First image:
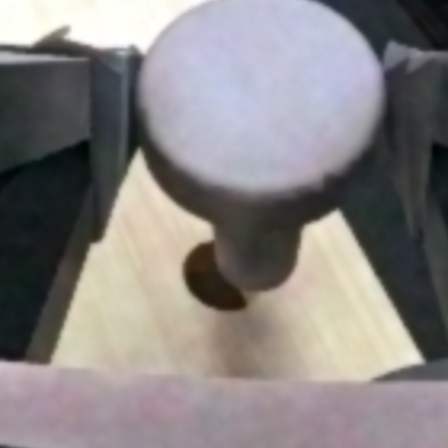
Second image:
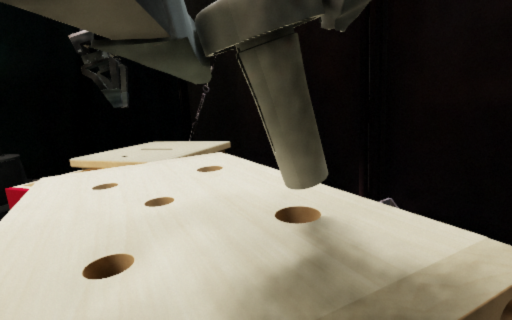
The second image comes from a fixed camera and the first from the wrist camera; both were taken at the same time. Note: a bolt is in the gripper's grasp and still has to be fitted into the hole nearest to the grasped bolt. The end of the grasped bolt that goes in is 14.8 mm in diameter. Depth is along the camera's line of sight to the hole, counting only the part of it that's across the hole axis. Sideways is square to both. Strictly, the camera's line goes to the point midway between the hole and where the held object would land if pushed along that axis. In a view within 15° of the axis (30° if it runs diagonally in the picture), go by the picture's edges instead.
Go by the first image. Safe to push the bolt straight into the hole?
No. Tilt the bolt's top 11° to the right and 13° further from the camera, pivoting on its lower end. Move the bolt 3.8 mm to the left and 1.8 mm further from the camera. Then slide it straight in.

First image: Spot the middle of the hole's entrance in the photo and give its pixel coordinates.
(223, 275)

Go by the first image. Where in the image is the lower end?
(256, 256)

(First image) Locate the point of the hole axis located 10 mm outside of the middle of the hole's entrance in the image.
(237, 248)

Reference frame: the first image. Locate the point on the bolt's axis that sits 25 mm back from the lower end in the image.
(258, 191)

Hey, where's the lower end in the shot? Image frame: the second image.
(306, 178)

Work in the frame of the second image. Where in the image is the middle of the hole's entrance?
(297, 214)

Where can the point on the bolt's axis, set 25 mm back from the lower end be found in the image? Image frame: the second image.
(284, 105)

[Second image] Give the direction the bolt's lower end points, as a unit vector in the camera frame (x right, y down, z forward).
[0.32, 0.89, 0.32]

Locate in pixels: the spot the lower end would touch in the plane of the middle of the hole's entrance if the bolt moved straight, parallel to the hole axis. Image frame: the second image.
(307, 217)

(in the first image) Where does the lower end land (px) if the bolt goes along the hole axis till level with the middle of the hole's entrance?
(237, 291)
